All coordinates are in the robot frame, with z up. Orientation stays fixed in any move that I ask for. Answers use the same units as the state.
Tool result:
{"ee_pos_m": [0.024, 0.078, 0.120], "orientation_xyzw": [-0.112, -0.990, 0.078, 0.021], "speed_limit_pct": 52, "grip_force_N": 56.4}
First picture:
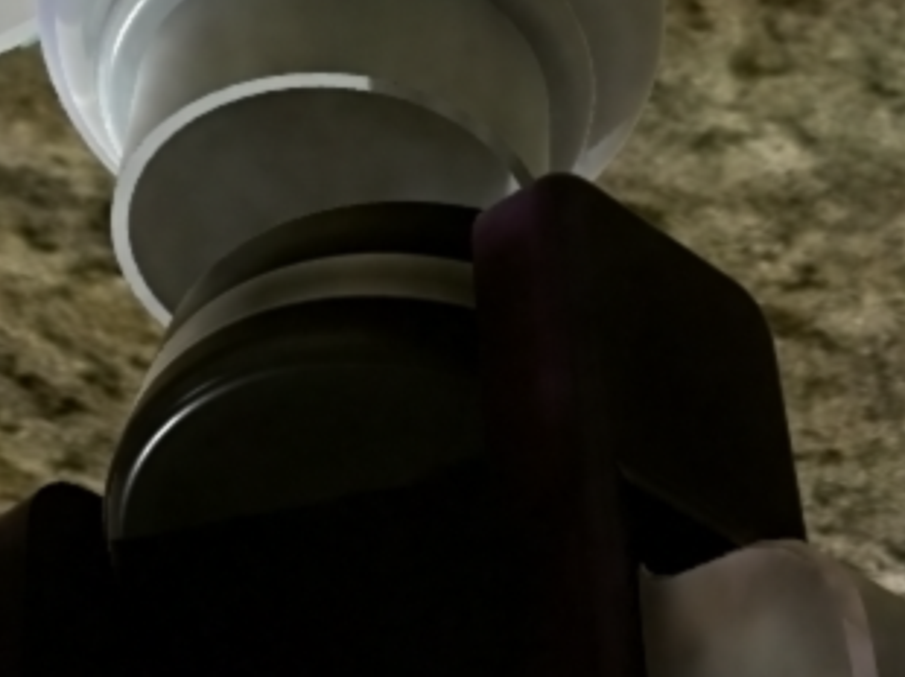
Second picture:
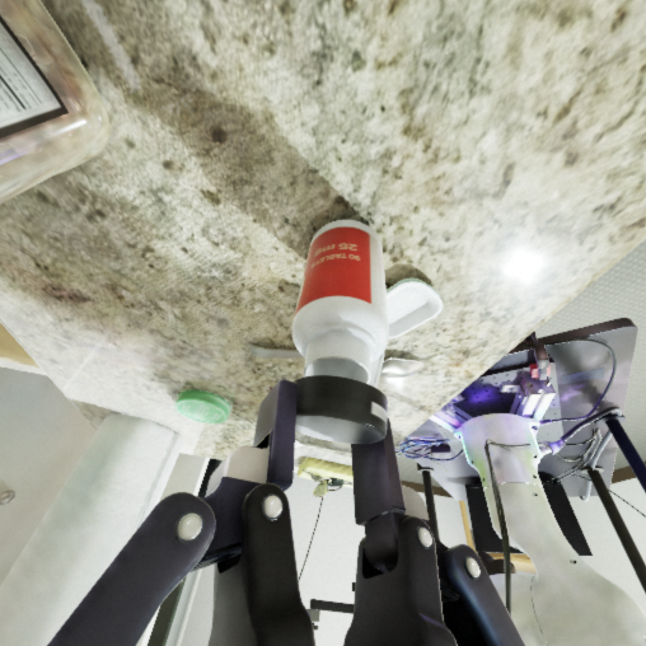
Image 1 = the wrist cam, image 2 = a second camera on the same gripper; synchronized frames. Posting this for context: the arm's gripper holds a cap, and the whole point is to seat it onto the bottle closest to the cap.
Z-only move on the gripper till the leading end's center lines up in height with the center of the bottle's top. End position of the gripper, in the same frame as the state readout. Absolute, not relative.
[0.024, 0.078, 0.105]
